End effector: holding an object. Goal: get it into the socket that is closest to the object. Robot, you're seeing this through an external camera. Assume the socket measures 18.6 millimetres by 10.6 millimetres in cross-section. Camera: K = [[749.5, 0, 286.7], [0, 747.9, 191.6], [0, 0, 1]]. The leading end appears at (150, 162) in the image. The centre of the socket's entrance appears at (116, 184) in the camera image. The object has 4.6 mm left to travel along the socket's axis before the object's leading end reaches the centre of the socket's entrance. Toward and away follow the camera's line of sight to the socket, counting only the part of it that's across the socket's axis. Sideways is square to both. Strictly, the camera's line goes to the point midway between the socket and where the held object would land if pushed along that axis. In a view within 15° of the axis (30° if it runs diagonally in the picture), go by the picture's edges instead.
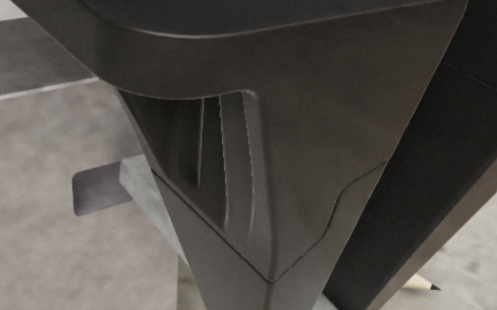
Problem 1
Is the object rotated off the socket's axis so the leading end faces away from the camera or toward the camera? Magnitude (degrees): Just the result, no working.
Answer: Toward, 5 deg

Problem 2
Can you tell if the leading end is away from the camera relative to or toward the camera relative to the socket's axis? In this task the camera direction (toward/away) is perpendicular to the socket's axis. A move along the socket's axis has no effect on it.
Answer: Toward

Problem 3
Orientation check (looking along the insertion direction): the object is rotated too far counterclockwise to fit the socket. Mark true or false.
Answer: False

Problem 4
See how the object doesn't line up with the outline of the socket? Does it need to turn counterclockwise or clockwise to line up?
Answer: counterclockwise

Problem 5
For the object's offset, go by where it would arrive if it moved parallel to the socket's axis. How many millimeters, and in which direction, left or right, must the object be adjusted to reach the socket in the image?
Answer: 8 mm, left
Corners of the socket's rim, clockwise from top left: (71, 173), (156, 151), (156, 193), (74, 218)
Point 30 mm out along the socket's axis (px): (192, 265)
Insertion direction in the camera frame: [-0.60, -0.49, 0.63]
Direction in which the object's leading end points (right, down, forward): [-0.59, -0.57, 0.57]
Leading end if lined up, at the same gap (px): (126, 195)
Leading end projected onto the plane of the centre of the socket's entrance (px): (139, 151)
